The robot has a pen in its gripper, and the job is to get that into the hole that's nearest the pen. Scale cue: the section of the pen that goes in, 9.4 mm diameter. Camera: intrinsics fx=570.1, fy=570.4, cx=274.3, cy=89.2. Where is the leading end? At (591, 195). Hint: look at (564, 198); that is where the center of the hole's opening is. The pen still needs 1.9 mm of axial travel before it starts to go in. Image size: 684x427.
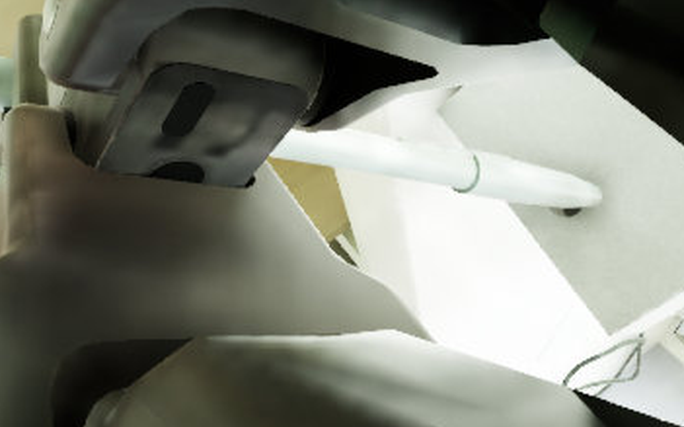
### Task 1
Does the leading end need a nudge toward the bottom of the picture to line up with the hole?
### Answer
yes
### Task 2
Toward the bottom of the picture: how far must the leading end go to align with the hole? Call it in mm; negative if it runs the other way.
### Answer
4.0
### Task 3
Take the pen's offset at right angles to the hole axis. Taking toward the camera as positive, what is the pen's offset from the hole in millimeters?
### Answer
6.3 mm
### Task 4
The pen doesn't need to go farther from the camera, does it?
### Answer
Yes, it does.
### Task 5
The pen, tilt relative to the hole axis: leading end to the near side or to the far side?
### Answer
near side
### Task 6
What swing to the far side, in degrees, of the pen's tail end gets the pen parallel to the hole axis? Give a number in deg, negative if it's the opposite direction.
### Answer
-15
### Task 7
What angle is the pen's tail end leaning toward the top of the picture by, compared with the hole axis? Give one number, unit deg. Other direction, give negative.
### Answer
-9
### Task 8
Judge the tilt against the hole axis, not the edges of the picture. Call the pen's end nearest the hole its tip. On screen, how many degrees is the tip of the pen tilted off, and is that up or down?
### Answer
9°, up
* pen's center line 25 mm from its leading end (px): (532, 184)
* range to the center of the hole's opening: 18.6 cm
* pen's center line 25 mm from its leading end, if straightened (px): (562, 181)
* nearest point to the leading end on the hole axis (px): (562, 198)
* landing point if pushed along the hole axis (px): (592, 196)
